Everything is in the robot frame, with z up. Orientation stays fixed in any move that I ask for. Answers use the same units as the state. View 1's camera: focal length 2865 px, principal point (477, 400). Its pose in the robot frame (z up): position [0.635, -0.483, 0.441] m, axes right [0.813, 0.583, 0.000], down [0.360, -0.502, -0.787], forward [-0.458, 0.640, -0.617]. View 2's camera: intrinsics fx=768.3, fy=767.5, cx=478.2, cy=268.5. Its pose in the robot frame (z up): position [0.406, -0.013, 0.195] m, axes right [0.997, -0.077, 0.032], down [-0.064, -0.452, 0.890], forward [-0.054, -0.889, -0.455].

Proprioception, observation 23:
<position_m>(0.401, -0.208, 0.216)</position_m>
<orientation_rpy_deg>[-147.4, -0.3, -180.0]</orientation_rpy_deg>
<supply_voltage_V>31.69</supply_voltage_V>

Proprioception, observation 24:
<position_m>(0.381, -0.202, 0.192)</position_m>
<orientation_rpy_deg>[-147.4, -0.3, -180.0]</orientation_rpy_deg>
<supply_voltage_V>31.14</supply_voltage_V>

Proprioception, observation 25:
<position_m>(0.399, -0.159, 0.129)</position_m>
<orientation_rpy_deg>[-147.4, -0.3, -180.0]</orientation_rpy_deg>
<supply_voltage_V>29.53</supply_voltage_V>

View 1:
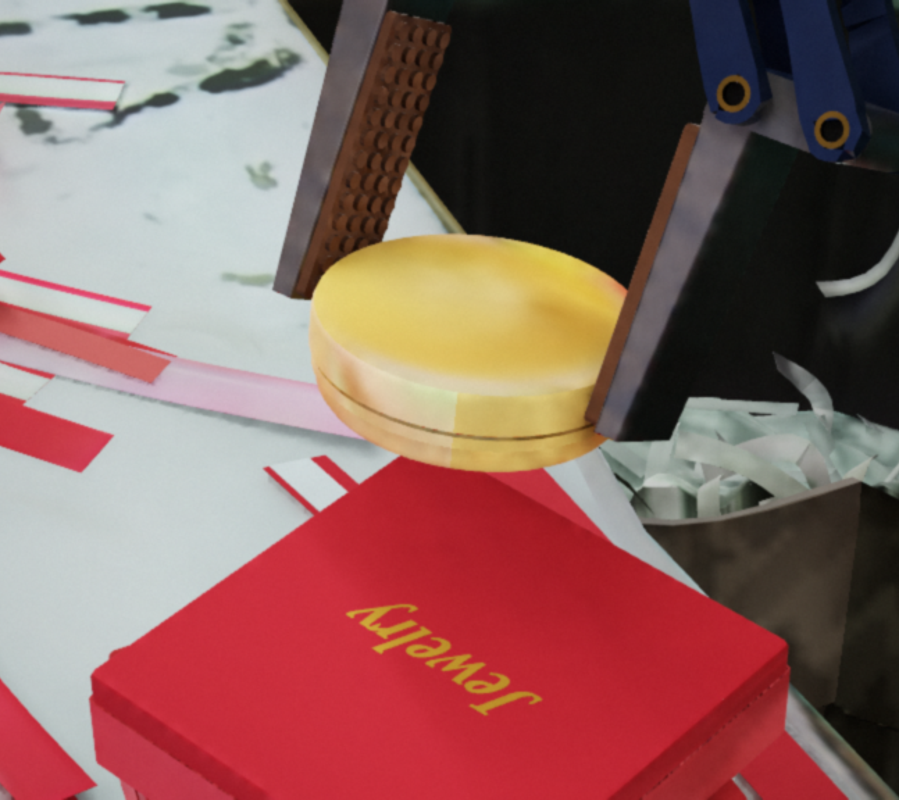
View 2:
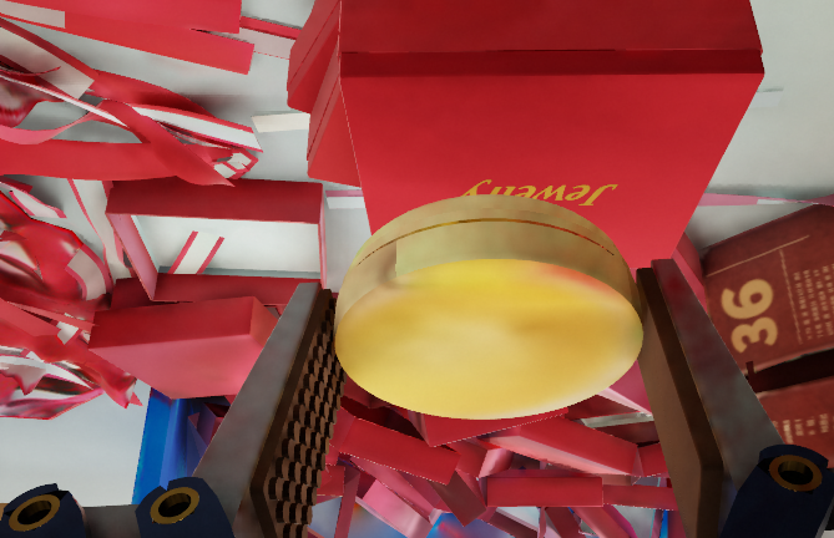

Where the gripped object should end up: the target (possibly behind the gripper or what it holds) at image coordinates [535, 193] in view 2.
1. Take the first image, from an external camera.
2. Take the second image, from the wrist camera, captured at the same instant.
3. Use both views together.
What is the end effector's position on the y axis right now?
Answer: -0.159 m
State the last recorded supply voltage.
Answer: 29.53 V
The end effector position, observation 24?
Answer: (0.381, -0.202, 0.192)
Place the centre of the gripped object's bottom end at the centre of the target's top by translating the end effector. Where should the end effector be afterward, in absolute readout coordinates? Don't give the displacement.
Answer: (0.411, -0.185, 0.091)
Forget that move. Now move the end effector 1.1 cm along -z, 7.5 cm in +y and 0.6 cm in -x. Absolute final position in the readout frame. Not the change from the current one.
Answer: (0.393, -0.084, 0.118)
